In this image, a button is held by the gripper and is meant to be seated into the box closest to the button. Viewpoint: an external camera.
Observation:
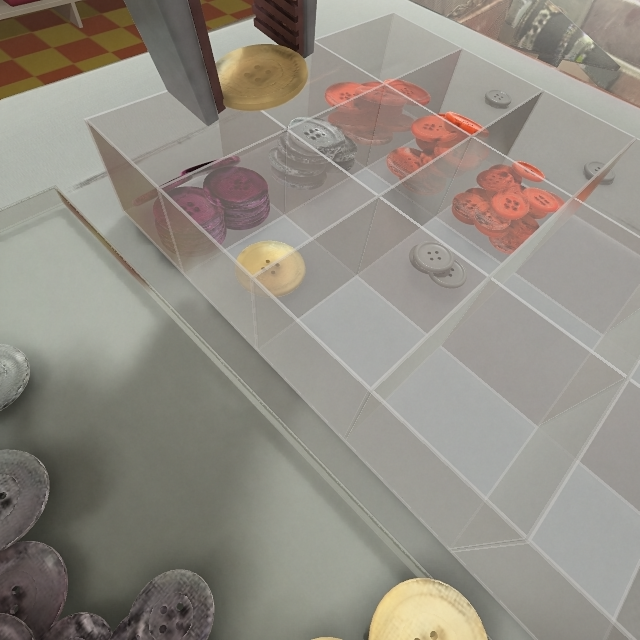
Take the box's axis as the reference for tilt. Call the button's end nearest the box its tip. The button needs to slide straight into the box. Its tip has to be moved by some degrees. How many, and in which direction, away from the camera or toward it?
4 degrees, toward the camera.

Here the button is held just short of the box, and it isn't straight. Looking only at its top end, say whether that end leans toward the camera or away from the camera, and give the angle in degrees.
Toward the camera, 4°

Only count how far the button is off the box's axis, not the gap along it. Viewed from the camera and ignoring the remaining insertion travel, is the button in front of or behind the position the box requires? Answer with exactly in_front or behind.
behind

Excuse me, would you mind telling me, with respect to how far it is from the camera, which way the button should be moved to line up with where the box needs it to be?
Nearer the camera

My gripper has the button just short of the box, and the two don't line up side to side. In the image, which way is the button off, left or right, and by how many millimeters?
Left, 3.4 mm

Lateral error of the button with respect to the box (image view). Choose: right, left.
Left

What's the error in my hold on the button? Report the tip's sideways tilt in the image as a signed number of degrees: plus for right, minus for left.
10°

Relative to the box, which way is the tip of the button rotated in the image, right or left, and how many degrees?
Right, 10 degrees

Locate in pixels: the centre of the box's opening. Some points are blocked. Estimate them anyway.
(272, 192)

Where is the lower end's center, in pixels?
(259, 81)

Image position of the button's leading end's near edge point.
(259, 113)

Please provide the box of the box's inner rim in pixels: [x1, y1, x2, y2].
[160, 130, 376, 275]

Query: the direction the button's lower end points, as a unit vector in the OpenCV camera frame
[0.06, 0.47, 0.88]

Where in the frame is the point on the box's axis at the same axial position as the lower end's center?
(271, 113)

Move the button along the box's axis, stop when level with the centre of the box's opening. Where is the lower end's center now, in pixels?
(261, 161)
